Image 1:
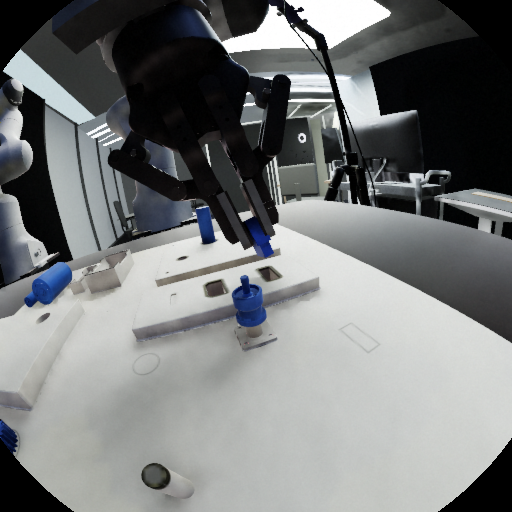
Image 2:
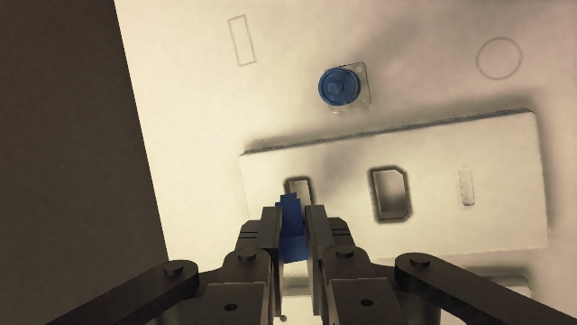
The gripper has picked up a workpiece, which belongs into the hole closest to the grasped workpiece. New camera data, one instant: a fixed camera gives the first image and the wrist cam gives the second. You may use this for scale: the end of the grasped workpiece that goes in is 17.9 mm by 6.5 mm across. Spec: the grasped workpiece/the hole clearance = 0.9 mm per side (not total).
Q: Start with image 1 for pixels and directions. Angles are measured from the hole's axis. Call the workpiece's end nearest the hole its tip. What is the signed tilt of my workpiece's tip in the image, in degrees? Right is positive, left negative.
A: 17°
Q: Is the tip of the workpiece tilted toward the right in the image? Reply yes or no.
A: yes
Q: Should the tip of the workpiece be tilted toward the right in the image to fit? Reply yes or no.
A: no
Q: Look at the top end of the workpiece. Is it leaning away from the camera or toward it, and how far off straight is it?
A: Away from the camera, 9 degrees
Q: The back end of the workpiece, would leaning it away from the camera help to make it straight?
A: No
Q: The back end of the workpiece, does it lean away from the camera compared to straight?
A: Yes
